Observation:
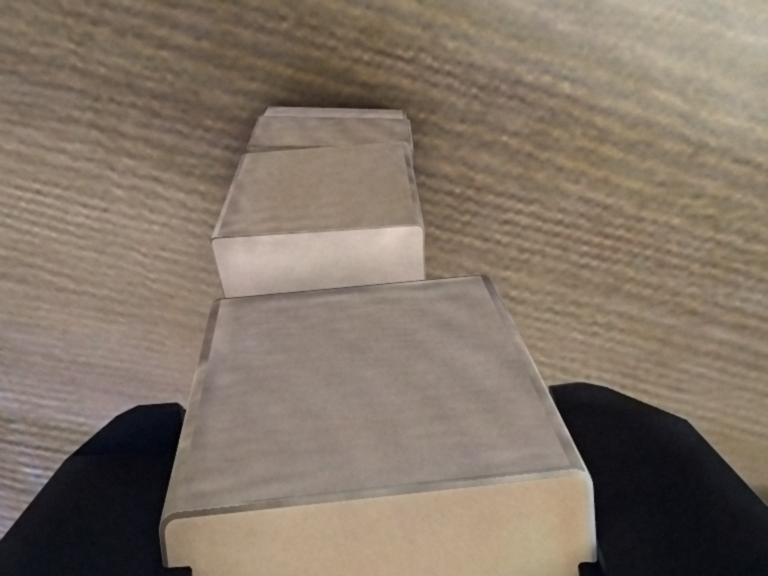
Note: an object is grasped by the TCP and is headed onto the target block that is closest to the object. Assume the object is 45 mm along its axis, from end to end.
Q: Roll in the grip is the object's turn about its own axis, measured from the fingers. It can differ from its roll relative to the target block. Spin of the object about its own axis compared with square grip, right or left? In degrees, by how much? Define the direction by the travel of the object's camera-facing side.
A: Left, 2.5 deg
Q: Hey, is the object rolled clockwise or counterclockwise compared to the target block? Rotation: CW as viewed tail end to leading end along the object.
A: Counterclockwise
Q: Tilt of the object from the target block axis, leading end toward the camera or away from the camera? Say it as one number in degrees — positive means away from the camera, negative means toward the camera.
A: 7.8
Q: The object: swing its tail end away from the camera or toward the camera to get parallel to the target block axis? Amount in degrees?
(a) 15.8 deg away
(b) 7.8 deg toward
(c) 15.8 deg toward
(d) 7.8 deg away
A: d
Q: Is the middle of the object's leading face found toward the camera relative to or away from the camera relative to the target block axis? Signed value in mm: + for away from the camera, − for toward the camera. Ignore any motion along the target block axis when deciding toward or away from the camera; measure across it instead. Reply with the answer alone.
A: -7.3
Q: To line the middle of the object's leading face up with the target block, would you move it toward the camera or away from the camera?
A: Away
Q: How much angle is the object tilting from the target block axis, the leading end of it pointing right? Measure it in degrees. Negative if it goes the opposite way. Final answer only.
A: -1.2
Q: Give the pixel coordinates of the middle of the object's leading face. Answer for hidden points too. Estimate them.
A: (367, 397)
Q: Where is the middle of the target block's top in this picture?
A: (327, 313)
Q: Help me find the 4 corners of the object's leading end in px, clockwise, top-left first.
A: (210, 297), (493, 264), (503, 483), (262, 509)
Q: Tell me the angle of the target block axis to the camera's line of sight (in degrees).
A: 36.1 deg
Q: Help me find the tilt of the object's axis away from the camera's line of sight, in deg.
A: 34.8 deg
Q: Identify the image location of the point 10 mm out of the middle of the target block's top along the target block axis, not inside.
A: (323, 355)
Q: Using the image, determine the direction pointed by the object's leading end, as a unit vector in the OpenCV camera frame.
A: [-0.04, -0.44, 0.90]
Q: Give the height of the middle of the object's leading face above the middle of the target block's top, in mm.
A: 26.0 mm
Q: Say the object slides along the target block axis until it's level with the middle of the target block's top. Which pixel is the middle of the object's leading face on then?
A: (370, 276)
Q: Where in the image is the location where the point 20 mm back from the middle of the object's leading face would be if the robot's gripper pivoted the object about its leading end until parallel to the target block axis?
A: (364, 545)
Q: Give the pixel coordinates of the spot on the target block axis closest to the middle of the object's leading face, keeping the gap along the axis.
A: (314, 439)
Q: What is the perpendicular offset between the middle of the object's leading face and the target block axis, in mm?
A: 9.4 mm
